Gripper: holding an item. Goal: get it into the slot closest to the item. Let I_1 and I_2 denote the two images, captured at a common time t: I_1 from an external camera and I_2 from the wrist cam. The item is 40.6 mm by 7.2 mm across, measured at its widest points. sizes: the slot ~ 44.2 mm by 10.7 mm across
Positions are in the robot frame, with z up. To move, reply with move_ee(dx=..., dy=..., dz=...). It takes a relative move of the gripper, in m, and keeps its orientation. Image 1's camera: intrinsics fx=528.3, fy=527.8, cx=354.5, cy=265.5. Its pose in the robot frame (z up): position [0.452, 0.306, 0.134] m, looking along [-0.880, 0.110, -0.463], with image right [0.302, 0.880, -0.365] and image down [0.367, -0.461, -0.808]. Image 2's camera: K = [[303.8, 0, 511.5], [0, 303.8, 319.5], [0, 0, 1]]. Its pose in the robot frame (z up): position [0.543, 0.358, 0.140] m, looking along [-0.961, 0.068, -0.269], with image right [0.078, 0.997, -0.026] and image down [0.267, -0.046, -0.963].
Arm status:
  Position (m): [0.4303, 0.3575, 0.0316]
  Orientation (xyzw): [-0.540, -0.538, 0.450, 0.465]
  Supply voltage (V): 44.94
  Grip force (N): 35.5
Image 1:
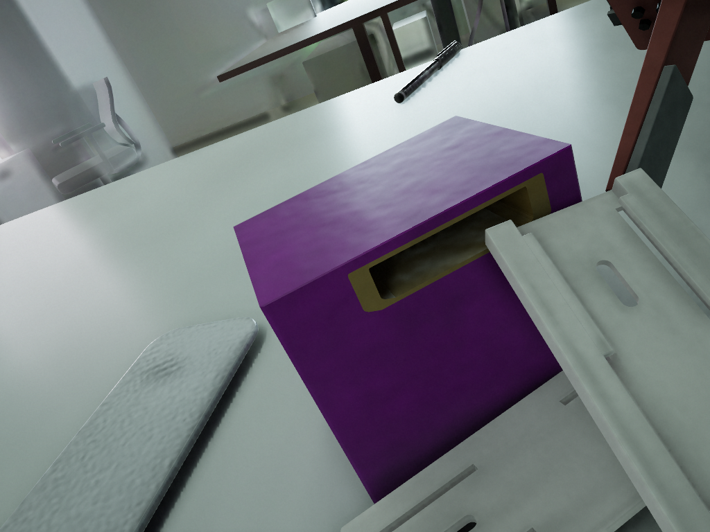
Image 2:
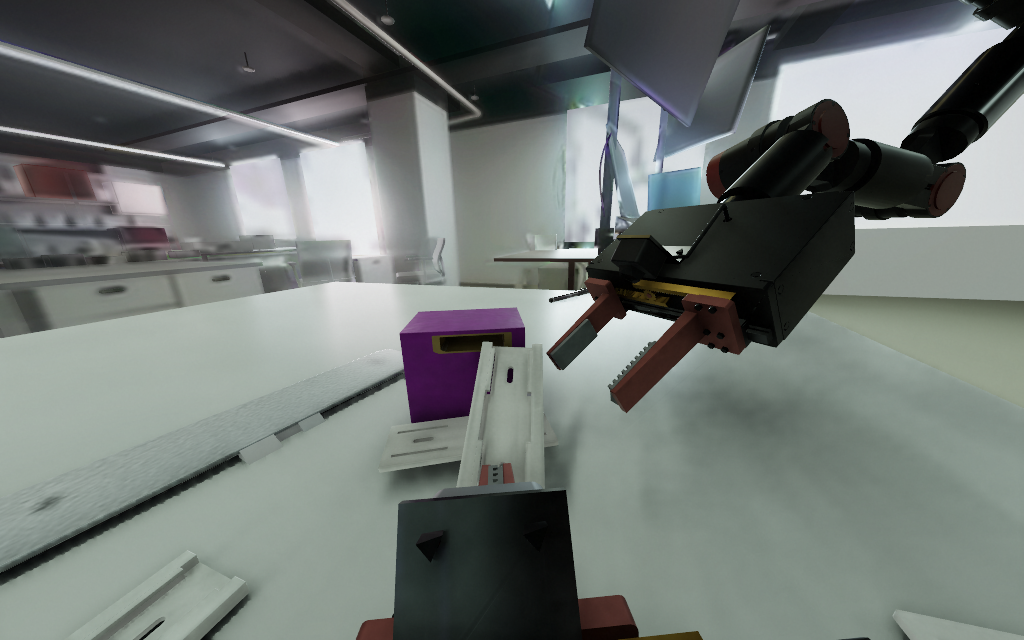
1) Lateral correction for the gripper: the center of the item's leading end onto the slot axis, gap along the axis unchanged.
move_ee(dx=0.0000, dy=-0.0272, dz=0.0017)
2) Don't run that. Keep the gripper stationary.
move_ee(dx=0.0000, dy=0.0000, dz=0.0000)
